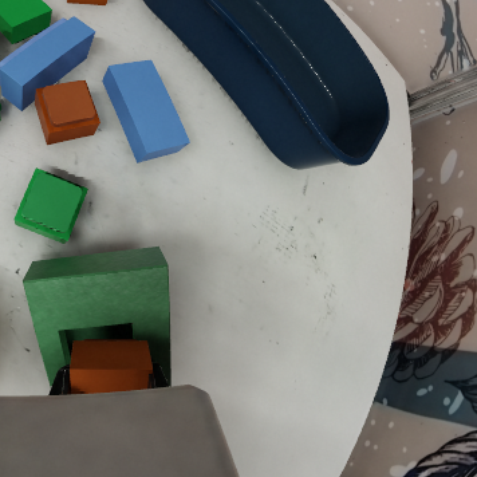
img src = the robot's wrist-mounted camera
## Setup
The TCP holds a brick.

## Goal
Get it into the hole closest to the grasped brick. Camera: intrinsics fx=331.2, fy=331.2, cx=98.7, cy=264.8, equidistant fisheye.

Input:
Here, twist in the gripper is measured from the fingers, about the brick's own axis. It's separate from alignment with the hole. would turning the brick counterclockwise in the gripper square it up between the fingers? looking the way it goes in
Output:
yes
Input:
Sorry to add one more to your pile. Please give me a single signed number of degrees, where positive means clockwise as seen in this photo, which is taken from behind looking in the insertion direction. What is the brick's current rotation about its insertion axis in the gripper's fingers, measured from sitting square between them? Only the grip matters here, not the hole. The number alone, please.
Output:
5.4
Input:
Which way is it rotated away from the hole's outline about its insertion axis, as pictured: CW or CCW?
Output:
CW
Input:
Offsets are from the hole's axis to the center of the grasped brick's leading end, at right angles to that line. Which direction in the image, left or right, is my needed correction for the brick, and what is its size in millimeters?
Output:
Left, 5 mm
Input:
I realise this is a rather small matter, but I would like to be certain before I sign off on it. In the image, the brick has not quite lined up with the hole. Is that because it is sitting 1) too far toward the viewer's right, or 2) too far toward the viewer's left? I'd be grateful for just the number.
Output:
1
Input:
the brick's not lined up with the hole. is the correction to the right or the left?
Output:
to the left
